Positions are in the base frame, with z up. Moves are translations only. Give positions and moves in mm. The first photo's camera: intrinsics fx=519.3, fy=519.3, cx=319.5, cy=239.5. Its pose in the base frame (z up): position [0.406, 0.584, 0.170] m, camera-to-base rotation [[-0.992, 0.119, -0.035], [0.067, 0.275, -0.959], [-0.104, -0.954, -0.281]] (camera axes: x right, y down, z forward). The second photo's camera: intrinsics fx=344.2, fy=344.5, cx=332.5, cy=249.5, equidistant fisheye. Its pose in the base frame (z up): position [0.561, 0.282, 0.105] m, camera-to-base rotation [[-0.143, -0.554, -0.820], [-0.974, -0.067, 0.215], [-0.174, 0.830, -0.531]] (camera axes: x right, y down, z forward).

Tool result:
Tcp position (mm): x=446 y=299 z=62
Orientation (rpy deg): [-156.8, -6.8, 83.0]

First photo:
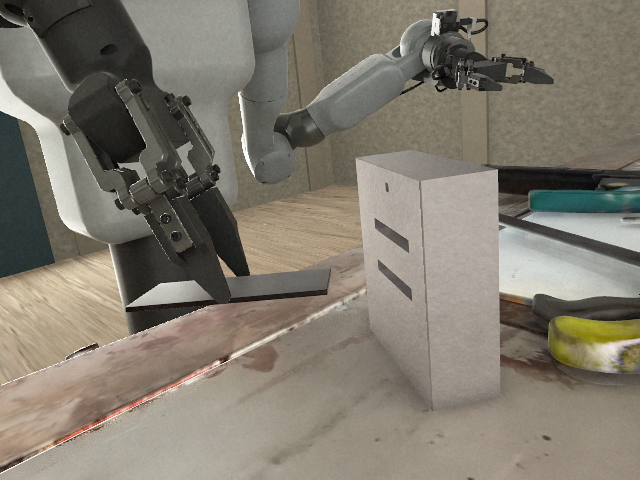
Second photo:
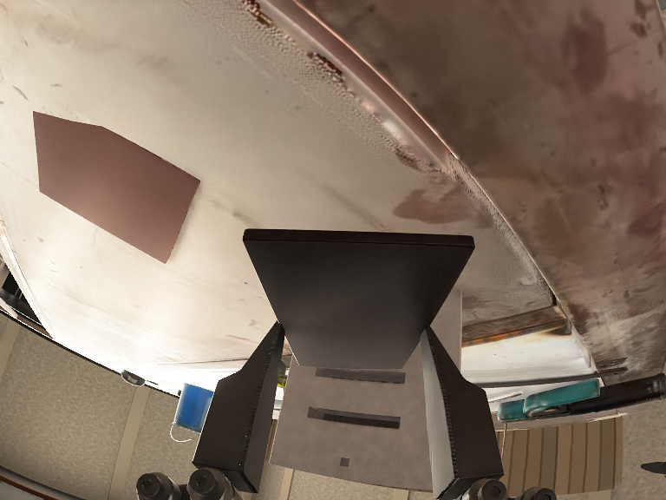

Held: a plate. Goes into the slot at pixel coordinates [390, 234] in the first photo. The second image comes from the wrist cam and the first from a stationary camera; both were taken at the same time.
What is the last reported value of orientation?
[-156.8, -6.8, 83.0]
